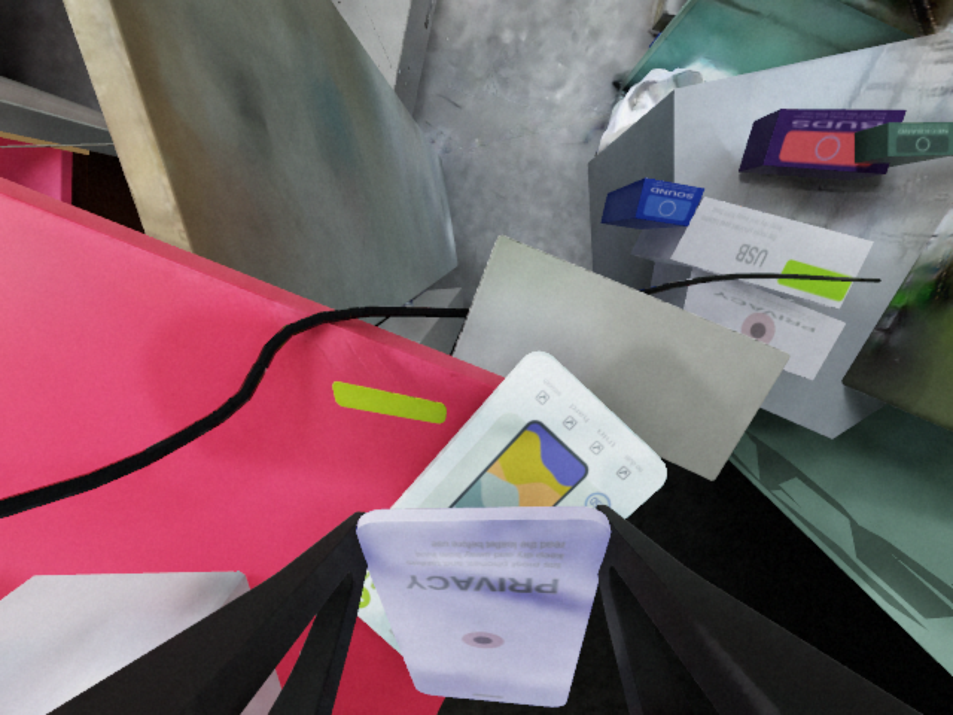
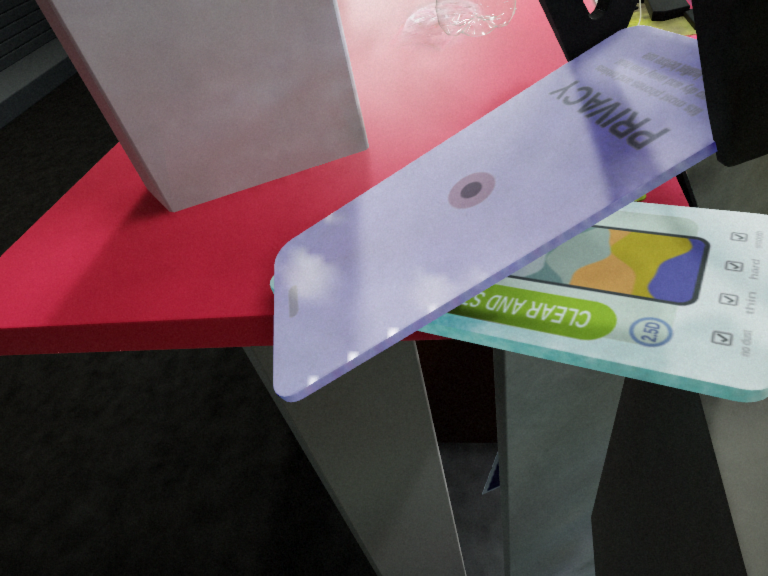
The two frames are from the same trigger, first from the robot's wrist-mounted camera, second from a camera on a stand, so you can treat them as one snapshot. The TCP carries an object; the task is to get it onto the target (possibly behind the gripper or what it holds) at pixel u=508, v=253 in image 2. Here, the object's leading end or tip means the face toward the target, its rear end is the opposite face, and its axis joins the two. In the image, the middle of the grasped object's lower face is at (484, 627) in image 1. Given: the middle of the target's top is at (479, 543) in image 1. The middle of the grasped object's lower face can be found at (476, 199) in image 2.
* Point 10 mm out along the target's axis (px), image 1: (478, 563)
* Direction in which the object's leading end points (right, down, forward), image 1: [0.06, -0.58, 0.81]
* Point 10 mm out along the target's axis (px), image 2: (508, 230)
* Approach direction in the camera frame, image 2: [0.18, 0.71, 0.68]
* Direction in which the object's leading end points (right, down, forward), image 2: [0.48, 0.59, 0.65]
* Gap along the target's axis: 0.0275 m
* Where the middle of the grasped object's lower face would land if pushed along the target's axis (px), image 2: (481, 267)
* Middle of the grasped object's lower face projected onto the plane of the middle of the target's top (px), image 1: (486, 565)
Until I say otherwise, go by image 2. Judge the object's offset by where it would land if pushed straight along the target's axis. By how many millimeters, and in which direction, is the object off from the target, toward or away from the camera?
6.7 mm toward the camera
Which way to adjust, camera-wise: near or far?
Far.
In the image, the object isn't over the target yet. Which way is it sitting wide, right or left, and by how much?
Left, 9.2 mm
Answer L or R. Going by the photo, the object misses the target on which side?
L
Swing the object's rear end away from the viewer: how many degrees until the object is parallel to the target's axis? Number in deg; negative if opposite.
6
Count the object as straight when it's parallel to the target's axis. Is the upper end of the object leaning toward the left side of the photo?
Yes
